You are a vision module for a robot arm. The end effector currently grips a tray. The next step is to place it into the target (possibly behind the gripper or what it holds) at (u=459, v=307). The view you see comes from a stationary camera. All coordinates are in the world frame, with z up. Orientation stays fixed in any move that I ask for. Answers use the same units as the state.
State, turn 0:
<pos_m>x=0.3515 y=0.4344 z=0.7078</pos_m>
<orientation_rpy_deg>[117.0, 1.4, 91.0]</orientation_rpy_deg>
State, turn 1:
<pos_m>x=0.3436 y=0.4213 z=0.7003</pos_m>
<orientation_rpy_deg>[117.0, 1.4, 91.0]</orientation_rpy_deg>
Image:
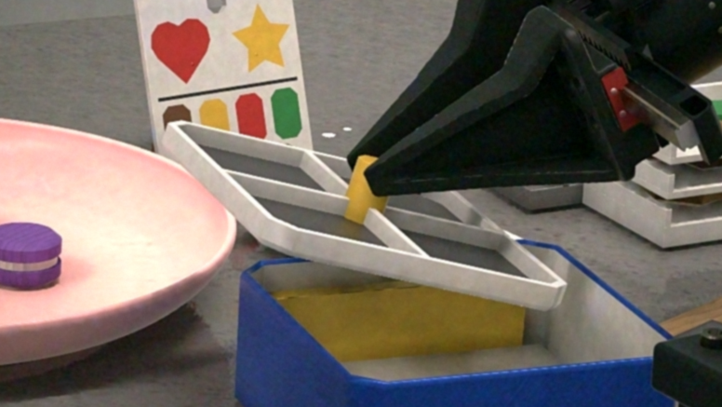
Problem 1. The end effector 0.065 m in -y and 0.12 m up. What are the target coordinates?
x=0.3436 y=0.3563 z=0.8203

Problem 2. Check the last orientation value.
[117.0, 1.4, 91.0]

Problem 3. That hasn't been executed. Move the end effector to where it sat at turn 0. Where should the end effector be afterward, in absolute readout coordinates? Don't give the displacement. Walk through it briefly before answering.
Now at x=0.3436 y=0.4213 z=0.7003
Move by x=0.0079 y=0.0131 z=0.0075
x: 0.3436 + 0.0079 = 0.3515
y: 0.4213 + 0.0131 = 0.4344
z: 0.7003 + 0.0075 = 0.7078
=> x=0.3515 y=0.4344 z=0.7078

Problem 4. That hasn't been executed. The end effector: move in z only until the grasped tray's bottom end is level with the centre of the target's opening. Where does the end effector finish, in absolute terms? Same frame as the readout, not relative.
x=0.3436 y=0.4213 z=0.6791
